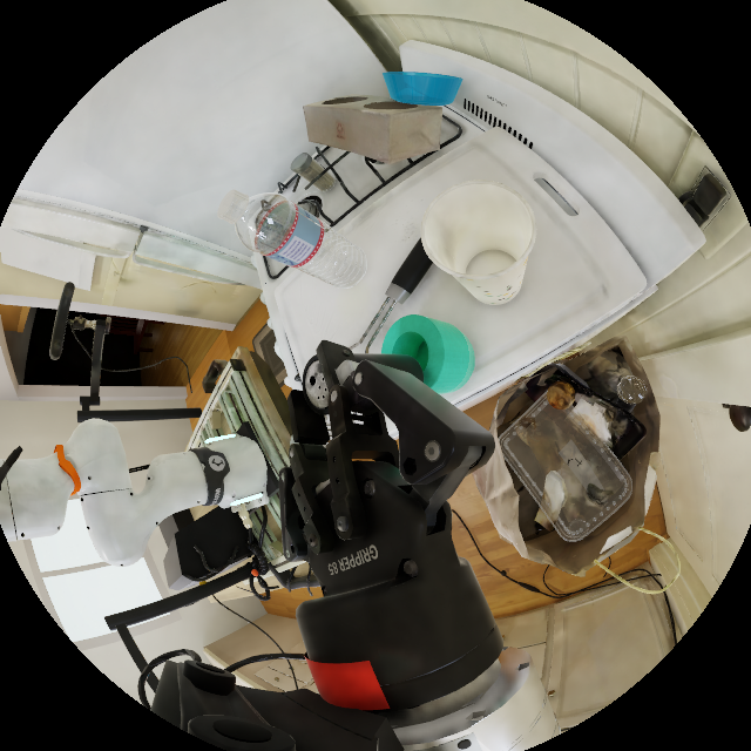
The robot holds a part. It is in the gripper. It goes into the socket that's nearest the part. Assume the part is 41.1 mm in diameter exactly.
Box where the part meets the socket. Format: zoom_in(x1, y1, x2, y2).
zoom_in(230, 300, 460, 530)
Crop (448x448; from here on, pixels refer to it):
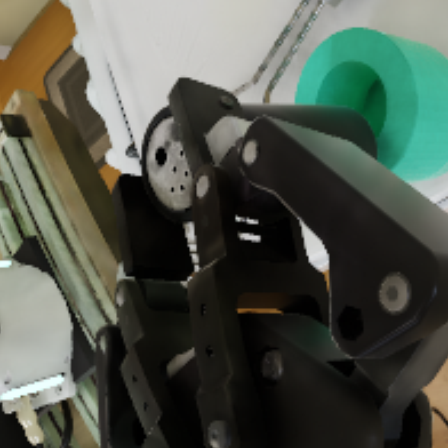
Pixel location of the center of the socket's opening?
(349, 107)
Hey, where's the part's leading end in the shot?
(339, 151)
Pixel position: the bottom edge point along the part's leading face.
(338, 196)
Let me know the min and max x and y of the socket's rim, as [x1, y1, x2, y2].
[315, 60, 387, 153]
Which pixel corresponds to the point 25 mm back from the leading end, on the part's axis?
(304, 153)
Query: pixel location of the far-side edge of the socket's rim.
(315, 107)
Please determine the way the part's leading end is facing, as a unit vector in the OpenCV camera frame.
[0.63, -0.04, 0.77]
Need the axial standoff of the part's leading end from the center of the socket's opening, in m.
0.0061 m
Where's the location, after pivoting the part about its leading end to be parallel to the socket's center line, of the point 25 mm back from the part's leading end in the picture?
(298, 151)
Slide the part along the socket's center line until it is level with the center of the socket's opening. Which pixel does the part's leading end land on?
(348, 151)
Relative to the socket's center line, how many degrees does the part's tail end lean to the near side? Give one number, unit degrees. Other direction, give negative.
8
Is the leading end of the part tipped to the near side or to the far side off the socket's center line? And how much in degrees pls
Far side, 8°
